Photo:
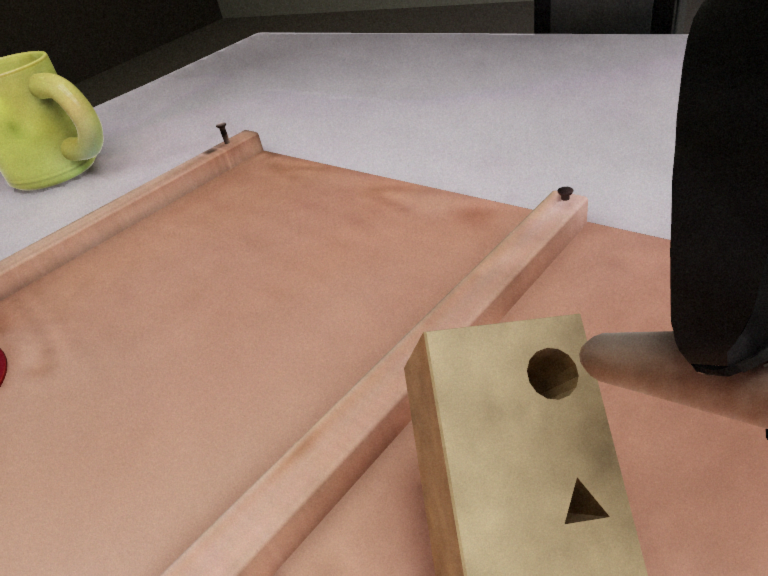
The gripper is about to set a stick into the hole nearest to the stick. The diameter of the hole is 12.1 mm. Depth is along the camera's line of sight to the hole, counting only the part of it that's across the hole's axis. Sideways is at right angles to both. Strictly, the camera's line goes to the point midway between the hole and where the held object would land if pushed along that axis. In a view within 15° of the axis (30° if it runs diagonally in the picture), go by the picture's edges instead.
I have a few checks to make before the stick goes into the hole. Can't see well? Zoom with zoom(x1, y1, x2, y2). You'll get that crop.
zoom(470, 220, 730, 480)
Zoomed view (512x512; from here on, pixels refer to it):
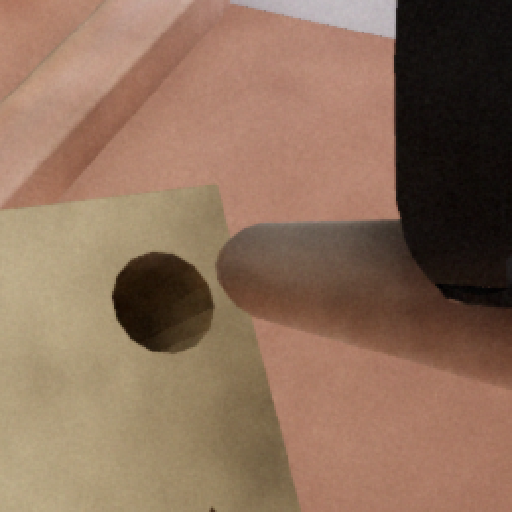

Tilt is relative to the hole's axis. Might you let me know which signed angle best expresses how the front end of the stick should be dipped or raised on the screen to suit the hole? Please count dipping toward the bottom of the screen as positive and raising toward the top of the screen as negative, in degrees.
+15.6°

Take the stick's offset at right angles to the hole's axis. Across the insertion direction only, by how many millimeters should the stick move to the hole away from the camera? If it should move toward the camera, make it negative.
+2.2 mm

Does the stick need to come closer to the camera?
No.
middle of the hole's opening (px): [163, 302]
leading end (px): [246, 268]
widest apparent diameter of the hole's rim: 107 px
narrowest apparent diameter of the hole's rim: 94 px
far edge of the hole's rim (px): [205, 279]
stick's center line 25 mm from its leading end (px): [414, 289]
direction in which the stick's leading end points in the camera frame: [-0.12, 0.06, 0.99]
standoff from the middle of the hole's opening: 26.4 mm
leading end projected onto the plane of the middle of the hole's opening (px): [151, 317]
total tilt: 16.2°
